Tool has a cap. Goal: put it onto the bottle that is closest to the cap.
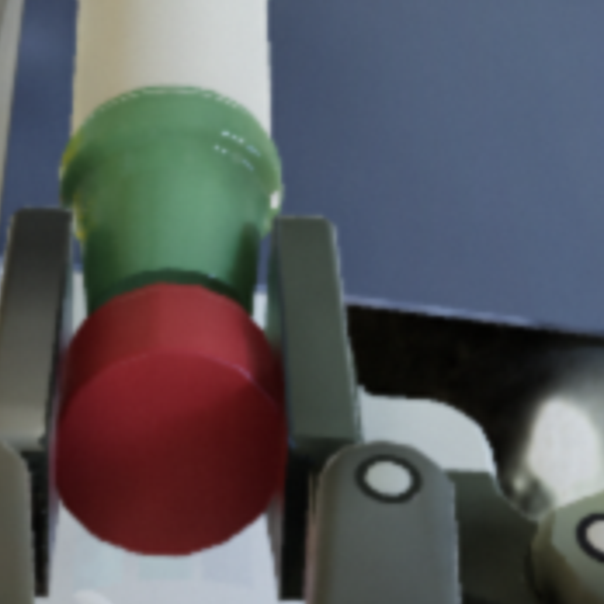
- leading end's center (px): [168, 381]
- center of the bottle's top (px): [169, 323]
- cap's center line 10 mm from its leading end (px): [168, 432]
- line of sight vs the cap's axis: 30 degrees
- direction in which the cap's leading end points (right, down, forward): [-0.04, -0.33, 0.94]
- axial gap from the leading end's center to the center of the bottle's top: 6 mm
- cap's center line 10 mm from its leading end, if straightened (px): [168, 461]
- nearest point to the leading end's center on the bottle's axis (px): [169, 369]
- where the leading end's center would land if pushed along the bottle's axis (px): [168, 335]

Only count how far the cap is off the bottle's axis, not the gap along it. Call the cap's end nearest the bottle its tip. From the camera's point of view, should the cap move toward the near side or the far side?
Toward the near side.

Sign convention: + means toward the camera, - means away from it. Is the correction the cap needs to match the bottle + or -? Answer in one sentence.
The correction is +.

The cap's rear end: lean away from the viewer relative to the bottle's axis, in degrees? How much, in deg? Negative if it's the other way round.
-23

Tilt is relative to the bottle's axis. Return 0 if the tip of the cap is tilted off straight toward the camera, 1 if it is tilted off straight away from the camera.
1
